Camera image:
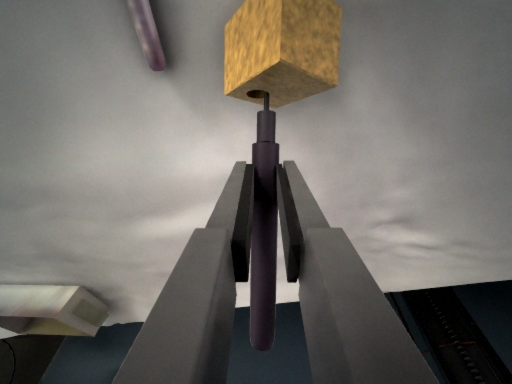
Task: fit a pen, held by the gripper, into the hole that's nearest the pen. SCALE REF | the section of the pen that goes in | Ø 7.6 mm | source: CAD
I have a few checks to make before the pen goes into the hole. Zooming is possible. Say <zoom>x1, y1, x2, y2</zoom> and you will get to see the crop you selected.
<zoom>210, 70, 330, 190</zoom>
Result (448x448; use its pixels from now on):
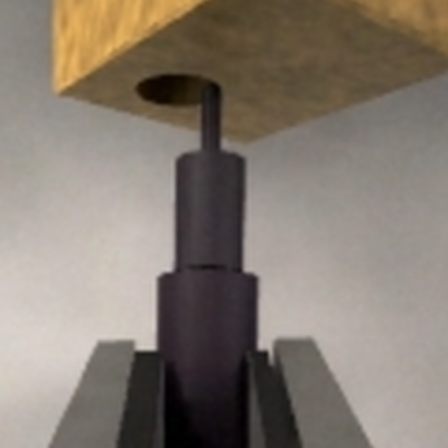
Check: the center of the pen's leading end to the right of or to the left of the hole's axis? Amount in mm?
3.7 mm right
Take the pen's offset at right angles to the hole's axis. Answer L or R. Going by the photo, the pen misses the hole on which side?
R
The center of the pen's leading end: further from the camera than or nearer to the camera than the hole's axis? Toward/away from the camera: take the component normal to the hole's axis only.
nearer
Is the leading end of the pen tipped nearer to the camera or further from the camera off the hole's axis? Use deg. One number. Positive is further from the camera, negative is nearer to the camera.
1.9
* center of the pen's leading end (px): [212, 82]
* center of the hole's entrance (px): [178, 91]
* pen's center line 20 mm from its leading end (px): [208, 272]
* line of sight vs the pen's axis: 67.6 deg
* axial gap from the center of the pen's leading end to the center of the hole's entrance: 1.0 mm
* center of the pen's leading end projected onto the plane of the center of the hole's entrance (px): [212, 72]
